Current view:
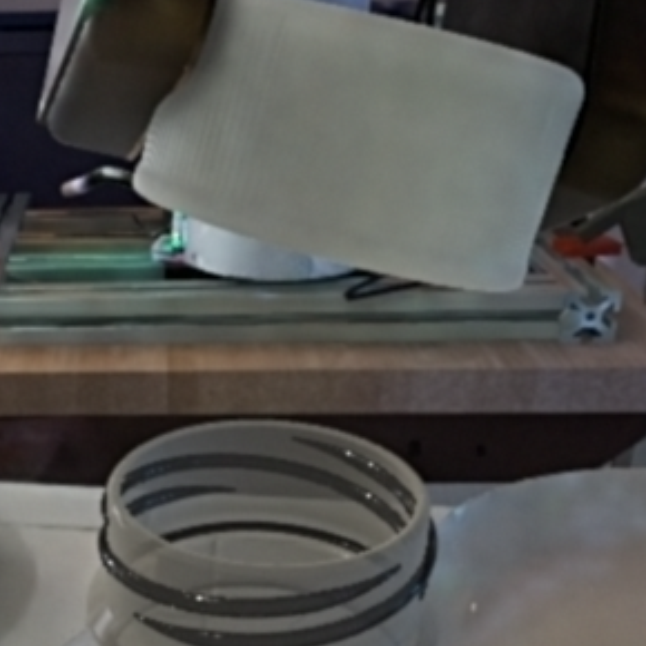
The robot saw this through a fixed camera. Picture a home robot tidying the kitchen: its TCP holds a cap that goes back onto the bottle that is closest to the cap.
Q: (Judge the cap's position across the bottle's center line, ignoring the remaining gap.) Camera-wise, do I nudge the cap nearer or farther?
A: farther

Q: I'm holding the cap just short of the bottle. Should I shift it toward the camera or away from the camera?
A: I should shift it away from the camera.

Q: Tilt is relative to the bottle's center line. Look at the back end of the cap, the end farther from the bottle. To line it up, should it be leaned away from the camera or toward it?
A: Toward it

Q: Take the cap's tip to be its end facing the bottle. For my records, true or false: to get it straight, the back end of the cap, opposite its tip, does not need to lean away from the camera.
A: True

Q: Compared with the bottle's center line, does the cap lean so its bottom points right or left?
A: left

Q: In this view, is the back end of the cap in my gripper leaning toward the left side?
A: No

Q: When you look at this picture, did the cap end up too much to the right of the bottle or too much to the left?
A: right

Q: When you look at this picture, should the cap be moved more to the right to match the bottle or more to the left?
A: left
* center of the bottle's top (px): (265, 484)
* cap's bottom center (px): (322, 233)
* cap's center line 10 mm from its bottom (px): (368, 77)
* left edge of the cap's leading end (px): (133, 185)
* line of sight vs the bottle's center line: 62 degrees
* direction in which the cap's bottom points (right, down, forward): [-0.22, 0.91, 0.34]
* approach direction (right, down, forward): [0.03, 0.90, 0.44]
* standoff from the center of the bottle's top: 20 mm
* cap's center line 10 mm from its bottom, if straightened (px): (332, 75)
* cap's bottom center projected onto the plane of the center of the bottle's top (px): (305, 493)
